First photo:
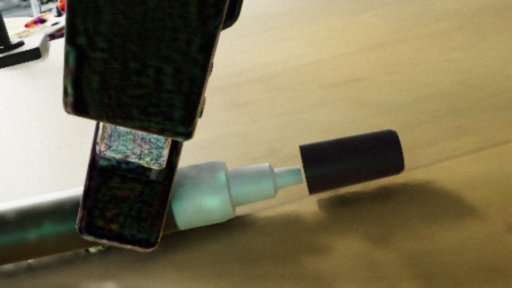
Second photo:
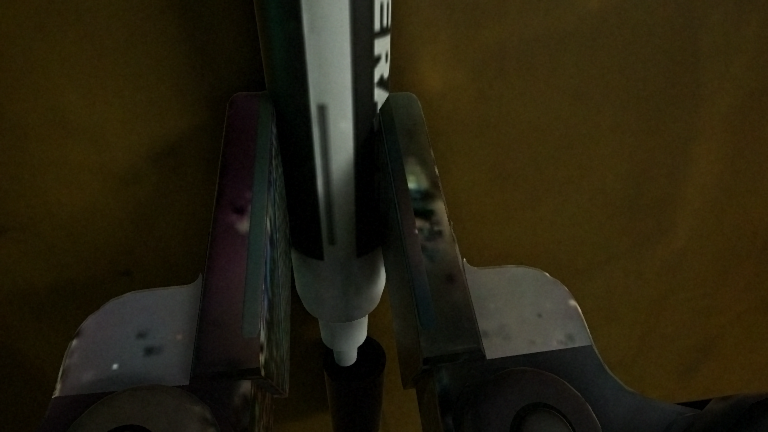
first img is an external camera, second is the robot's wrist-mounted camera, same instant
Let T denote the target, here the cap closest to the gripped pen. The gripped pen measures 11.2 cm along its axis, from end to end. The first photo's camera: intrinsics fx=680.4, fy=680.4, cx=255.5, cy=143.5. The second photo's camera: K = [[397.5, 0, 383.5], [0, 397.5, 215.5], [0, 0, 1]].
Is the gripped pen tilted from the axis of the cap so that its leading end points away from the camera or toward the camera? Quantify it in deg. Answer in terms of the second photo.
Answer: away, 1°
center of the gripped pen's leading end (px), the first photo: (301, 174)
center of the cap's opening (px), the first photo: (304, 170)
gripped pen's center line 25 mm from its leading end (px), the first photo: (213, 192)
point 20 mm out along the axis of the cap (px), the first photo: (234, 185)
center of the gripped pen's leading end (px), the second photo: (345, 356)
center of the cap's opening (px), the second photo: (354, 359)
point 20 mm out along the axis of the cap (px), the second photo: (353, 295)
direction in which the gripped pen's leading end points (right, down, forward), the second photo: [-0.02, 0.83, 0.56]
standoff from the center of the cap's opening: 1 mm
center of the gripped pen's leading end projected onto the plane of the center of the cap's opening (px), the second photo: (345, 359)
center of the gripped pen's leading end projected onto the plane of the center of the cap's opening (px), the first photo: (304, 173)
